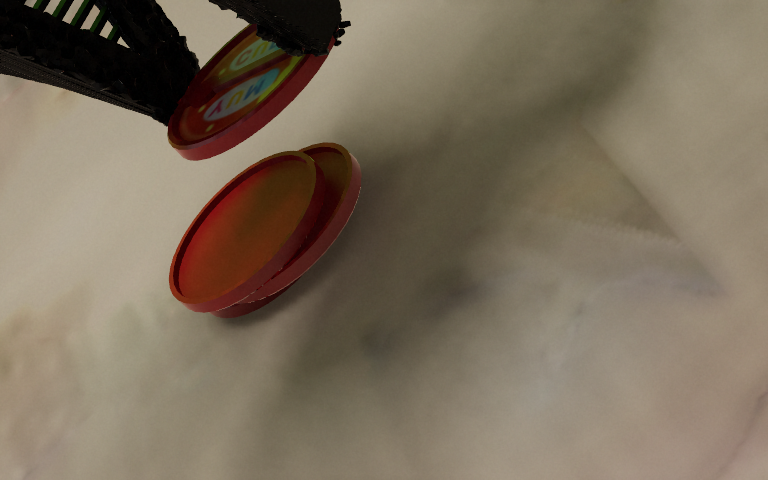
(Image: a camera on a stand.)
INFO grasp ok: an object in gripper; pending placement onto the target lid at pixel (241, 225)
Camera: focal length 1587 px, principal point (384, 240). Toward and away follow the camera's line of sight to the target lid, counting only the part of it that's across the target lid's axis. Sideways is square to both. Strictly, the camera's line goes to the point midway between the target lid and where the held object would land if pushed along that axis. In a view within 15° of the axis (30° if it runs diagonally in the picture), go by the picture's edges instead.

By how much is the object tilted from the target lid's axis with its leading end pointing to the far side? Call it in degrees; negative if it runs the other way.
-3

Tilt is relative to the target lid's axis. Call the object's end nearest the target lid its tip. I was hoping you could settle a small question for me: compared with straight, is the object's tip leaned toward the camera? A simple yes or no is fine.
Yes

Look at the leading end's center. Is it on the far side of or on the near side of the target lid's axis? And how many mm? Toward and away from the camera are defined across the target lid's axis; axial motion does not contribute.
19.5 mm to the near side

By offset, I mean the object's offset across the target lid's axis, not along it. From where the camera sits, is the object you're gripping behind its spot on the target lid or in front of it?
In front

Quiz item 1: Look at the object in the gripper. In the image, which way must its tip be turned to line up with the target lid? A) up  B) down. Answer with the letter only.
A

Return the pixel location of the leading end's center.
(257, 82)

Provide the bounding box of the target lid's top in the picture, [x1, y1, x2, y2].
[170, 151, 315, 302]

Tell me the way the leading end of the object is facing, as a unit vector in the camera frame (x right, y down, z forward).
[0.61, 0.65, 0.45]

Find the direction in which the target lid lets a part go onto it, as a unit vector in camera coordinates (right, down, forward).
[0.62, 0.61, 0.50]

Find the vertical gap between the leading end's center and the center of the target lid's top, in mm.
32.5

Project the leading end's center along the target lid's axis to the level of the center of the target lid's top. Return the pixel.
(343, 169)
